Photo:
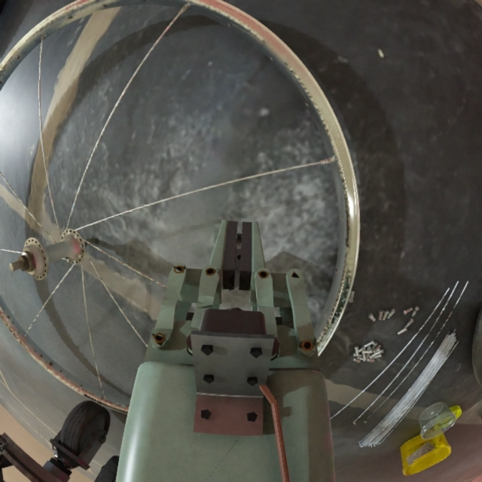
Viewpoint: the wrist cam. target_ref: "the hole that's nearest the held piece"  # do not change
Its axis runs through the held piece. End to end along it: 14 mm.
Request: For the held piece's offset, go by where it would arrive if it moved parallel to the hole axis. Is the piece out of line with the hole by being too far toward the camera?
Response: Yes

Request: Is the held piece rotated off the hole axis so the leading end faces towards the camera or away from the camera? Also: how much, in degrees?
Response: 0 degrees

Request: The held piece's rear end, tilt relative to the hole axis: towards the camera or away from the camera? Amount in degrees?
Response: 0 degrees

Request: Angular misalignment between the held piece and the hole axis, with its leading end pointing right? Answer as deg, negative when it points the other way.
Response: +1

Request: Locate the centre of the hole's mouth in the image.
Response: (240,257)

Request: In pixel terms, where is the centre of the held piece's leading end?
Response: (238,246)

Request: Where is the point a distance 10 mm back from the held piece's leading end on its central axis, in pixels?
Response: (239,237)

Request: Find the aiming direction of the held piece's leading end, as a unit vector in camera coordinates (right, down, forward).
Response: [-0.05, 0.76, 0.65]

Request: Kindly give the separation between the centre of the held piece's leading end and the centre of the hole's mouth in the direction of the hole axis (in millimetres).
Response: 16.1 mm

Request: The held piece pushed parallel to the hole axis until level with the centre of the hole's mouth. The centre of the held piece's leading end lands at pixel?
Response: (237,260)

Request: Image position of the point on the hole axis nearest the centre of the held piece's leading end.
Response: (242,244)
